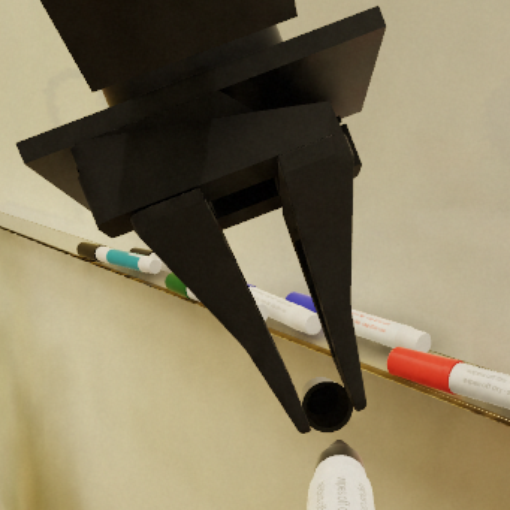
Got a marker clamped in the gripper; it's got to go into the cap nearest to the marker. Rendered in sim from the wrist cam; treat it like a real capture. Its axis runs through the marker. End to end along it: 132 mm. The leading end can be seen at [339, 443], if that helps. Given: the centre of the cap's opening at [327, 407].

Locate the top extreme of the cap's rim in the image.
[327, 386]

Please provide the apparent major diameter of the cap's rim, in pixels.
42 px

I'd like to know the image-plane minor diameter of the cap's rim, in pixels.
41 px

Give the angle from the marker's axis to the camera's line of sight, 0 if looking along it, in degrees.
20°

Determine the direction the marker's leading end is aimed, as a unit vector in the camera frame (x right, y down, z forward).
[0.00, -0.26, 0.97]

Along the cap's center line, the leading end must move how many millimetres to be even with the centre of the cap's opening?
Hard to tell from nearly end-on: about 17 to 42 mm. A side view would settle it.

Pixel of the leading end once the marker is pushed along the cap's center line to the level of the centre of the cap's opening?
[330, 427]

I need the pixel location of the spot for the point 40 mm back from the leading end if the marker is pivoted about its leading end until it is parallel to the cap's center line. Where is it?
[354, 470]

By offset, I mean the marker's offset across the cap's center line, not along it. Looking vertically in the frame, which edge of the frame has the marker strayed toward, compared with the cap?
The bottom edge

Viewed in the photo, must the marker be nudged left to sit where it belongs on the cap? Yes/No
Yes

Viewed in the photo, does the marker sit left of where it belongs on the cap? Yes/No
No

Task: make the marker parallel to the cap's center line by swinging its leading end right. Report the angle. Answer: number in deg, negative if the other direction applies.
-4

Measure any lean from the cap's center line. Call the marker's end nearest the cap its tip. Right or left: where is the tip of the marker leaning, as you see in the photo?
right

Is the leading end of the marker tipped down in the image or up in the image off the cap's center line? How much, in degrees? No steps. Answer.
up, 11°

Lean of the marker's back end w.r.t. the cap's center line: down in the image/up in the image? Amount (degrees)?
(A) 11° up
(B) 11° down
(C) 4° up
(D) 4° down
B

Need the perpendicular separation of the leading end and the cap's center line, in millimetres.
7 mm
